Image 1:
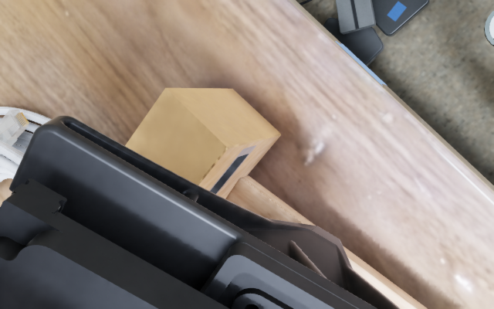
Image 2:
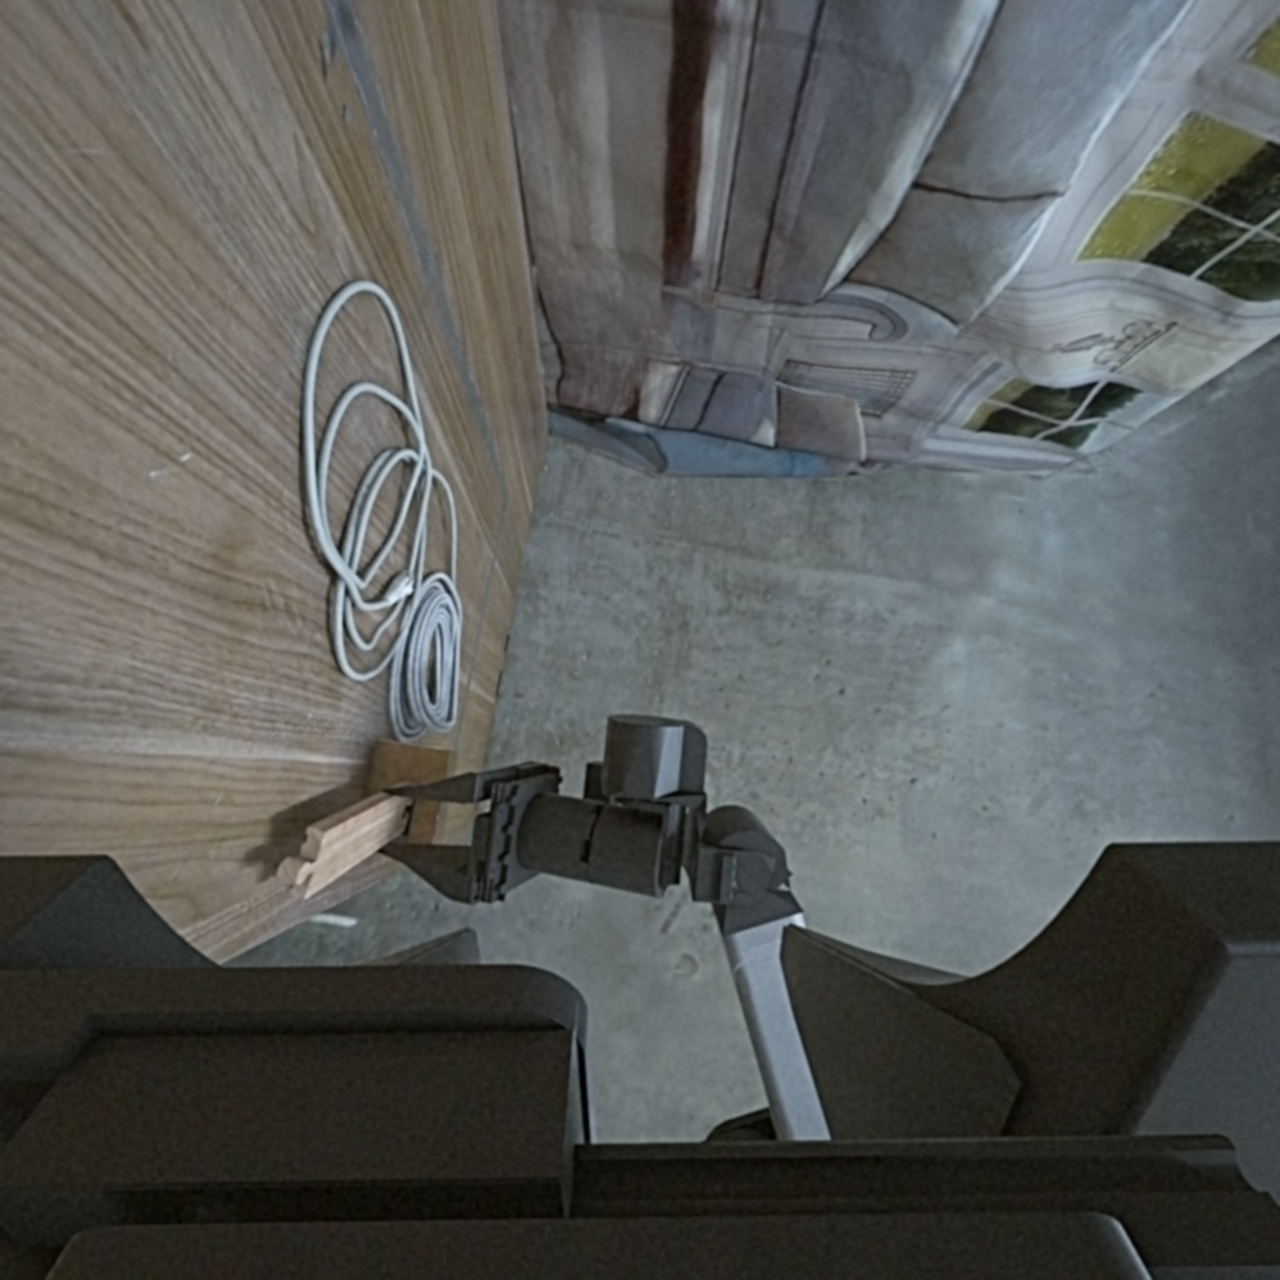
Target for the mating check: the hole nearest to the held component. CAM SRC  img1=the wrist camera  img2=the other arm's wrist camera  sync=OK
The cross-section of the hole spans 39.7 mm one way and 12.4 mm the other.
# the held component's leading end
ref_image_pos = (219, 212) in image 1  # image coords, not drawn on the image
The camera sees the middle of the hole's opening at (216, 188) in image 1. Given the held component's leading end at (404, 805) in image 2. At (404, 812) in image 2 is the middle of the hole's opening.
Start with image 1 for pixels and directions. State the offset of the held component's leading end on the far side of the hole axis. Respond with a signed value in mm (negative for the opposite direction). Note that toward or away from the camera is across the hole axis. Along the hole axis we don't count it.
2

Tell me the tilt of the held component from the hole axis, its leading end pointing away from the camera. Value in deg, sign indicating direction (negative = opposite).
1

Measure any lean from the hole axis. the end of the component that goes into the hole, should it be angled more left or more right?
right

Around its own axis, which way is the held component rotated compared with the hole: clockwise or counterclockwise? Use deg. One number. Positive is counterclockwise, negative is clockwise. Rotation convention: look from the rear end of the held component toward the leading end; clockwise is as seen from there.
-7

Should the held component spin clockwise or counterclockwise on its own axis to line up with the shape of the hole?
counterclockwise
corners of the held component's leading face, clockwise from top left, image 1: (239, 176), (247, 174), (200, 244), (190, 250)
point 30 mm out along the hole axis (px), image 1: (266, 238)
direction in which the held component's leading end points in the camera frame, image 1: [-0.79, -0.58, 0.21]
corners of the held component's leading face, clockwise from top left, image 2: (404, 780), (418, 784), (404, 831), (390, 827)
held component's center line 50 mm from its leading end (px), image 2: (378, 820)
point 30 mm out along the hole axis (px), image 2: (392, 817)
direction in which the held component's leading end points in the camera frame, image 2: [-0.01, 0.05, 1.00]
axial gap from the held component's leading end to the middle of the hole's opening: 8 mm
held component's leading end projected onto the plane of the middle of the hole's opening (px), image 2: (407, 804)
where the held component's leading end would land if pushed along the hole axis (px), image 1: (206, 199)
